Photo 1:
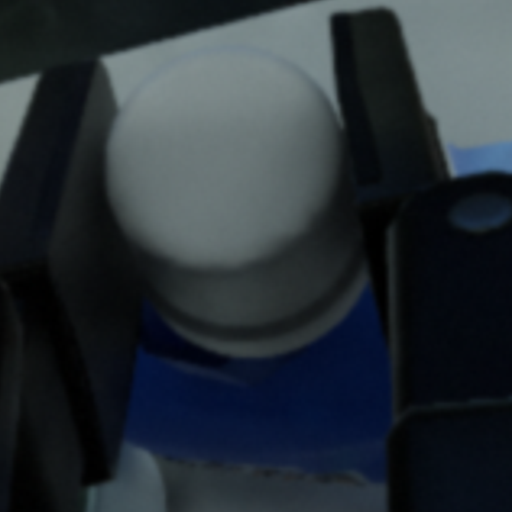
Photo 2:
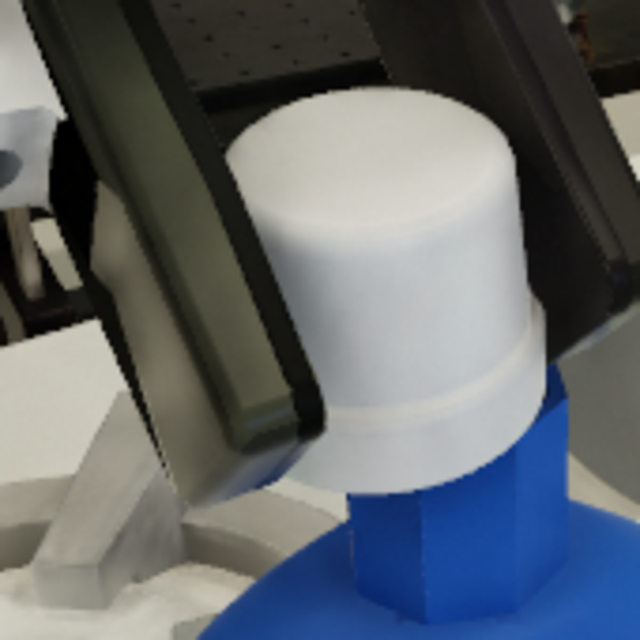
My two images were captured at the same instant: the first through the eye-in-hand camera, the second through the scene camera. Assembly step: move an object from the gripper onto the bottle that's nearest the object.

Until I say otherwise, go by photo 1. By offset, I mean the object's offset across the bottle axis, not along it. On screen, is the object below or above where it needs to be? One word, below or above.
above
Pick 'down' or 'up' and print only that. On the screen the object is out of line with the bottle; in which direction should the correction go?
down
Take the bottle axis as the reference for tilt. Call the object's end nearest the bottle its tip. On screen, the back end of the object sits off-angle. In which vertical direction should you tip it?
Down
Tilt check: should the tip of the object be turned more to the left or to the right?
right
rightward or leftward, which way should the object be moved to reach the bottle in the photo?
leftward
